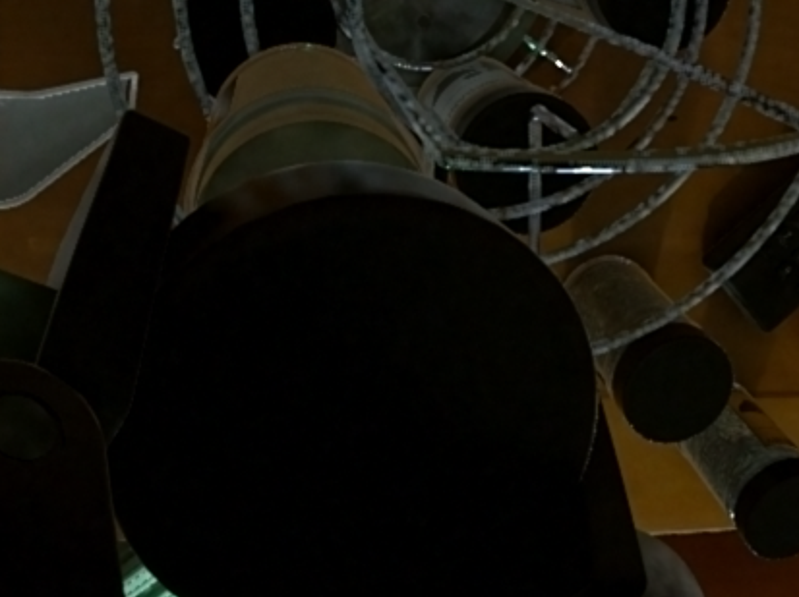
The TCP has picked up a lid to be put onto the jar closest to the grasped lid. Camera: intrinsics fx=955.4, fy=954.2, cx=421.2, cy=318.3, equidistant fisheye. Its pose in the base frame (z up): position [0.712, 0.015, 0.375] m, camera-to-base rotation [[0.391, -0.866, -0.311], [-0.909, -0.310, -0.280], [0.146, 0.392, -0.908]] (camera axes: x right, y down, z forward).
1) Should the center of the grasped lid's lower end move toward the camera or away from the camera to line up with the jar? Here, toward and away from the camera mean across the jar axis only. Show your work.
Leading end at [334, 387], jar at [312, 221]
Gap along the axis ≈ 72.0 mm
Pushed straight on, it lands at [308, 189]
Its miss has a component of 31.6 px toward the camera
Scale that way ≈ 5.69 px/mm
Offset = 31.6 / 5.69 = 5.6 mm
So: away

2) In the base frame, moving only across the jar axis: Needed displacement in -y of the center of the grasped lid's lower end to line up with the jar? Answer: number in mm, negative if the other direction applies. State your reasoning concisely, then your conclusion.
Move right ≈ 0.1 mm, along [0.47, -0.88, 0.00]
Move away from the camera ≈ 5.6 mm, along [-0.88, -0.47, 0.00]
y: 0.1 × -0.88 + 5.6 × -0.47 = -2.7 mm
So: 2.7

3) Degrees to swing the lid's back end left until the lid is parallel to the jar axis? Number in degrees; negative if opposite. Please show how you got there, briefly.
Leading end at [334, 387]
10 mm back along its center line: [355, 435]
If it were straight, that would be at [342, 439]
The difference has a component of 14.2 px right
At about 11.38 px/mm, that's 14.2 / 11.38 = 1.2 mm
Its back end leans asin(1.2 / 10) = 7° that way, so its leading end points left
So: 7

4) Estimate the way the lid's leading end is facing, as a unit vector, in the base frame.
[-0.07, 0.10, -0.99]

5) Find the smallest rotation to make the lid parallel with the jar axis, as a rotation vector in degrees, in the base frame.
[-6, -4, 0]
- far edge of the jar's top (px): [325, 321]
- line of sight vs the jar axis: 17°
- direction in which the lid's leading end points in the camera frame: [-0.27, -0.36, 0.89]
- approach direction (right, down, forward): [-0.15, -0.39, 0.91]
